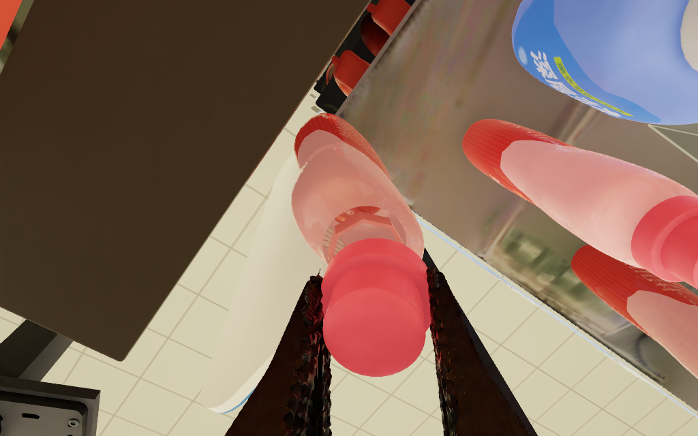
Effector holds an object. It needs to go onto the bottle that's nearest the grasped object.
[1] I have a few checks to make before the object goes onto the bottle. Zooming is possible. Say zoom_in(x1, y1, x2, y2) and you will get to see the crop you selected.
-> zoom_in(230, 160, 480, 410)
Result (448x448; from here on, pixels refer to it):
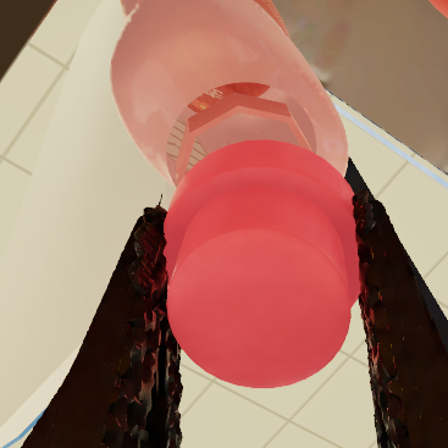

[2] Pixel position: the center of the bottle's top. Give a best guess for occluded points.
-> (246, 170)

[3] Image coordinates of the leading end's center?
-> (263, 232)

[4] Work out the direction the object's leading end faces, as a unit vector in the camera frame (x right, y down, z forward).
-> [0.10, -0.28, 0.95]

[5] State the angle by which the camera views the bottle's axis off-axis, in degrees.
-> 28

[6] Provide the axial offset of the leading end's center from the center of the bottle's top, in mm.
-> 25.6

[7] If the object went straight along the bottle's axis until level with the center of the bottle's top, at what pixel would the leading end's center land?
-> (245, 169)

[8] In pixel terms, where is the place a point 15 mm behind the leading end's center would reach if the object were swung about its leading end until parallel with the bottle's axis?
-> (277, 281)

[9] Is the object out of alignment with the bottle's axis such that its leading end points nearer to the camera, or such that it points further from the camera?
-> further

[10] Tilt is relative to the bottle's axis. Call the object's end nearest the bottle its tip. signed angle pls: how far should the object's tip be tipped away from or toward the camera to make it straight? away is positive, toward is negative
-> -8°

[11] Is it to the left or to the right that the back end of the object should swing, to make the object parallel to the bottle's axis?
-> right
